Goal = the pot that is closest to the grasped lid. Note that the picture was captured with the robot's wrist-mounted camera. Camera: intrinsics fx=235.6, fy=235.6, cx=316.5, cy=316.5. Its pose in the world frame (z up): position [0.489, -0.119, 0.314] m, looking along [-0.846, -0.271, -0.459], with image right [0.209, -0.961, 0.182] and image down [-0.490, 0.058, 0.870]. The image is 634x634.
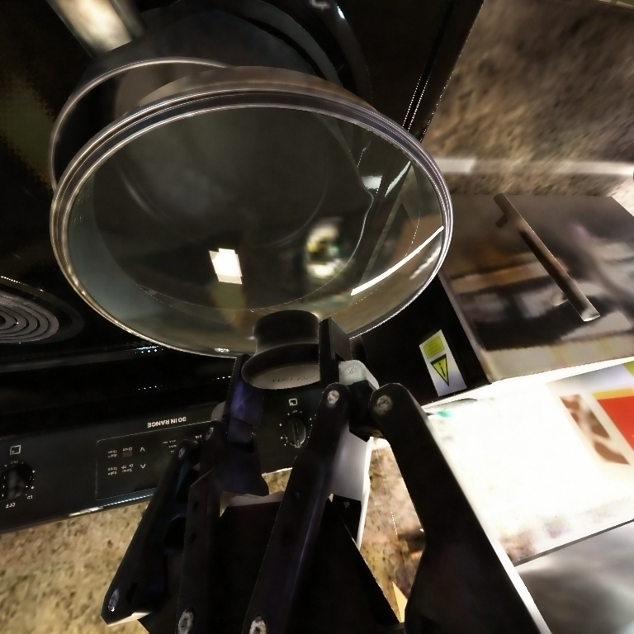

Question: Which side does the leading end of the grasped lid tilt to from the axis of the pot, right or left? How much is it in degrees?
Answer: 1° right
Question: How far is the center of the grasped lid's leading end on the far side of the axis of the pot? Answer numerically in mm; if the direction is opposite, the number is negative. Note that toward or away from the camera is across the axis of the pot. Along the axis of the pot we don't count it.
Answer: -12.3
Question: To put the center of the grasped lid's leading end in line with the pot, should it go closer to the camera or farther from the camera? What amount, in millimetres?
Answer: 12.3 mm farther
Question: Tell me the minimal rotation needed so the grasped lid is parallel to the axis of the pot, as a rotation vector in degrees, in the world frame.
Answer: [1, -1, 0]
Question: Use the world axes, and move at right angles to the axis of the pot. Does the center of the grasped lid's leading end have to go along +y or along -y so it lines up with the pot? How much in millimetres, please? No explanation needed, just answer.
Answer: 26.0 mm +y
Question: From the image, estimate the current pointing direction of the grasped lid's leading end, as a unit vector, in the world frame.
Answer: [-0.01, -0.01, -1.00]
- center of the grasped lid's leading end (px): [278, 262]
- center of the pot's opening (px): [240, 242]
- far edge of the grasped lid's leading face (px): [277, 326]
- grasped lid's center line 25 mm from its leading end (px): [282, 291]
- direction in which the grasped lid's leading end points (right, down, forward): [-0.17, -0.87, 0.47]
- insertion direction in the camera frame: [-0.18, -0.87, 0.46]
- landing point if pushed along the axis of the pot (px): [274, 229]
